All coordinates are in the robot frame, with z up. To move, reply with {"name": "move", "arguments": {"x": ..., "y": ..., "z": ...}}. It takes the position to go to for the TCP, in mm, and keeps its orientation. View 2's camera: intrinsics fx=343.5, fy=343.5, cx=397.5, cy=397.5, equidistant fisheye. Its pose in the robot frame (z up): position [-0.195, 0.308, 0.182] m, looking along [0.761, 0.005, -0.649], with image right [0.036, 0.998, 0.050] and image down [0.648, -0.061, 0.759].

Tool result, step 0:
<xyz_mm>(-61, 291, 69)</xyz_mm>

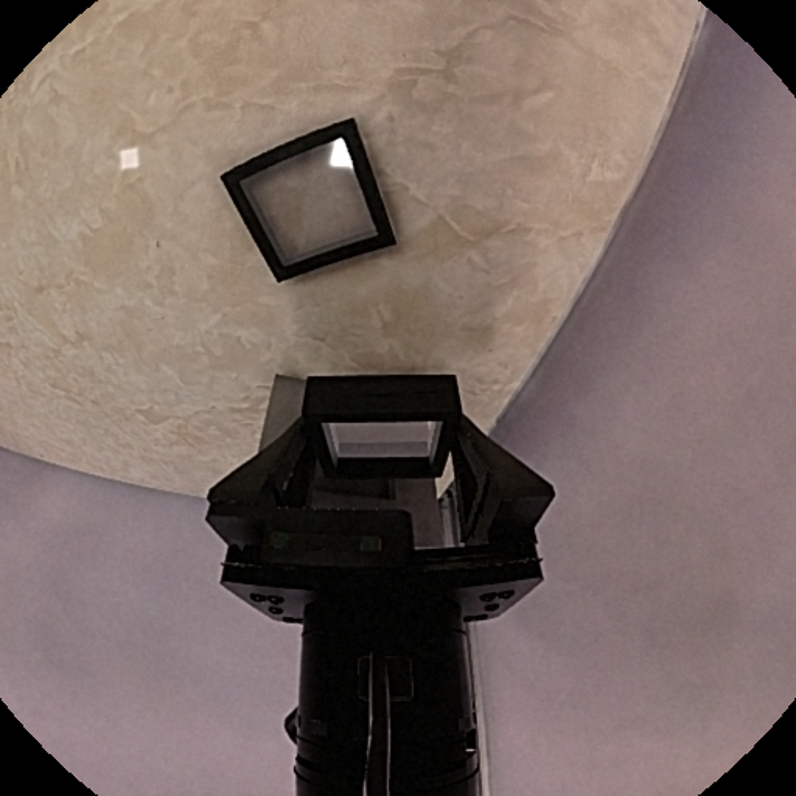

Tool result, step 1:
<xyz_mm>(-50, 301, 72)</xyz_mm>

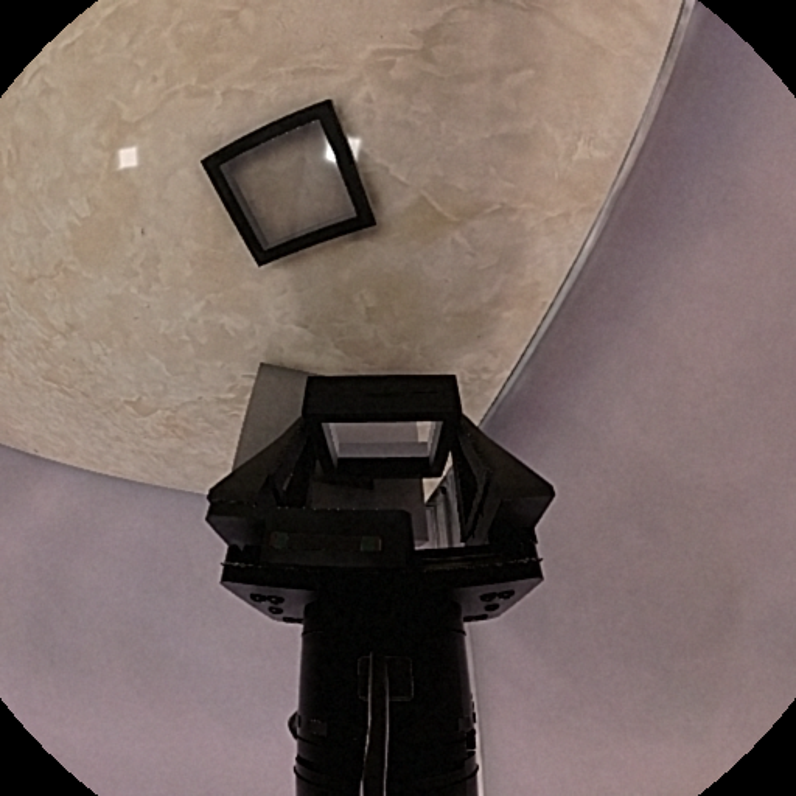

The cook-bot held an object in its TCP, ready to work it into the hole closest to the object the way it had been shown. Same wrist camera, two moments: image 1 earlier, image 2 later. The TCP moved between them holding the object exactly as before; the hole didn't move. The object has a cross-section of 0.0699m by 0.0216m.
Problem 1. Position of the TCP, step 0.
(-61, 291, 69)
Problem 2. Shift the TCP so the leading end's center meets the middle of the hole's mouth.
{"name": "move", "arguments": {"x": -49, "y": 265, "z": 72}}
